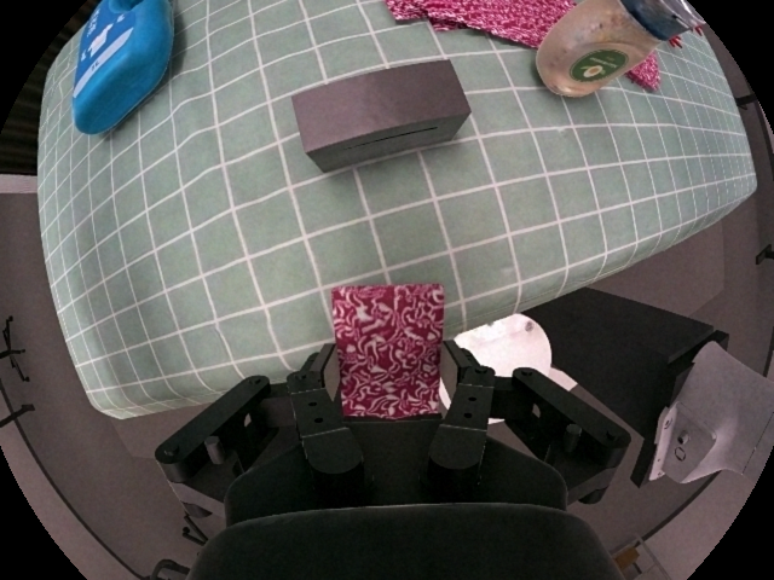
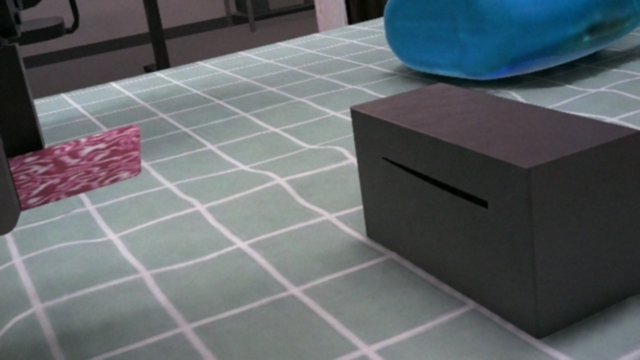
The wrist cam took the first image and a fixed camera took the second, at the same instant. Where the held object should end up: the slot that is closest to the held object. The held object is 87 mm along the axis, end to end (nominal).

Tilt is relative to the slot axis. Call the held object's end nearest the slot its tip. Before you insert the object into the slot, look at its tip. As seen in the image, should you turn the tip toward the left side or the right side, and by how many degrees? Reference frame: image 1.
The left side, 14 degrees
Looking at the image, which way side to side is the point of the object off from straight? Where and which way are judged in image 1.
Right
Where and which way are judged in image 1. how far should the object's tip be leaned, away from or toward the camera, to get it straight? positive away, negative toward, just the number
+4°
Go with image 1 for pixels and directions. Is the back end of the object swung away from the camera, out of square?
Yes
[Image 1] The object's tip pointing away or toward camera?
toward
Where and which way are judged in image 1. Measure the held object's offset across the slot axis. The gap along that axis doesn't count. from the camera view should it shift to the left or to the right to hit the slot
to the right
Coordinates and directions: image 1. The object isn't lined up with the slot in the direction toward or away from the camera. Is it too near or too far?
Too near
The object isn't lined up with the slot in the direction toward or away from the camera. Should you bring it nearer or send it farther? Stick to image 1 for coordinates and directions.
Farther
